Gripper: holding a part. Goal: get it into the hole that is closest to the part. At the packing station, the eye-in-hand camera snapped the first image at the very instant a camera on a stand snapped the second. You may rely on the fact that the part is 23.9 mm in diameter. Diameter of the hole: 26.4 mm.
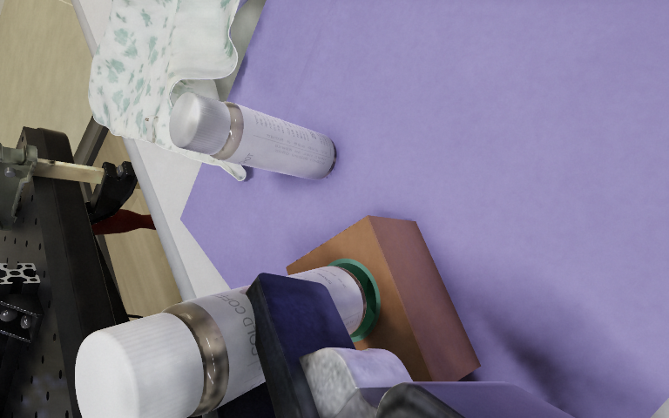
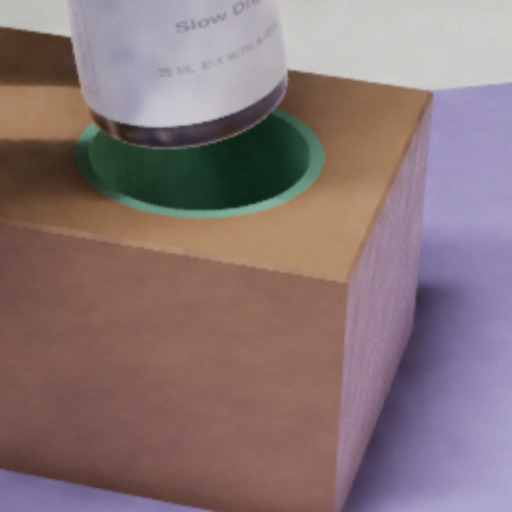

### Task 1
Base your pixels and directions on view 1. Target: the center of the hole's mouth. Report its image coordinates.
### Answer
(345, 299)
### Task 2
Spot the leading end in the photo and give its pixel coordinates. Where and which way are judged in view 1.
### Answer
(337, 299)
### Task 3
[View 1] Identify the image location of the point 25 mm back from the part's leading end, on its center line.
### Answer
(291, 317)
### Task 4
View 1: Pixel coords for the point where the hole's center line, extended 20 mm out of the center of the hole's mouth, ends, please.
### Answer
(307, 305)
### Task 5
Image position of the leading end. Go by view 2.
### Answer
(188, 102)
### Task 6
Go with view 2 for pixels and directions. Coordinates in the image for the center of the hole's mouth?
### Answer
(199, 152)
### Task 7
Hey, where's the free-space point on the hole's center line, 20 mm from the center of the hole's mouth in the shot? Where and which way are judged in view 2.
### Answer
(202, 0)
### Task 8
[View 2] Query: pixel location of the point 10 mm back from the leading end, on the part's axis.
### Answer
(176, 25)
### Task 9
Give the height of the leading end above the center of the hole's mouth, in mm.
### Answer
8
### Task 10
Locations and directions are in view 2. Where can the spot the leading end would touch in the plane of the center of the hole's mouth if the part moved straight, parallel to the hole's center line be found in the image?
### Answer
(187, 165)
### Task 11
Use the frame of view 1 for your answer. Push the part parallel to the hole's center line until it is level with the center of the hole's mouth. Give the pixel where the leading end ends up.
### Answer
(352, 297)
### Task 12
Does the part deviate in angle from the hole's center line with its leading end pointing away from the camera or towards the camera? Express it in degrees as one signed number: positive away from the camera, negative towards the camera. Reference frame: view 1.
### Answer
5
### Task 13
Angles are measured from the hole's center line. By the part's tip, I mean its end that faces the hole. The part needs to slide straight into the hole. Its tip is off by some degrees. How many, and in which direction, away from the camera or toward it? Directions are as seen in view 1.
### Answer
5 degrees, away from the camera.
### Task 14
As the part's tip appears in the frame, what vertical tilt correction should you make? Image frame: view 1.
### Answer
Tip tilted down
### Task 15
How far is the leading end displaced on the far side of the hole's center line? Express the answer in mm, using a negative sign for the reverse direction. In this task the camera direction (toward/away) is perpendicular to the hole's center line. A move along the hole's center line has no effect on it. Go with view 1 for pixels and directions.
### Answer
-3
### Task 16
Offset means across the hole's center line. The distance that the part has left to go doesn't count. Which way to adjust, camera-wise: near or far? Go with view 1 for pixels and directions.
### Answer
Far.
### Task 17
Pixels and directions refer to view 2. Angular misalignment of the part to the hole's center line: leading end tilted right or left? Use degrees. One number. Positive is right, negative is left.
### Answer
9
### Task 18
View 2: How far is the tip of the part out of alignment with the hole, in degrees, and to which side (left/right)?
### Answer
9 degrees, right
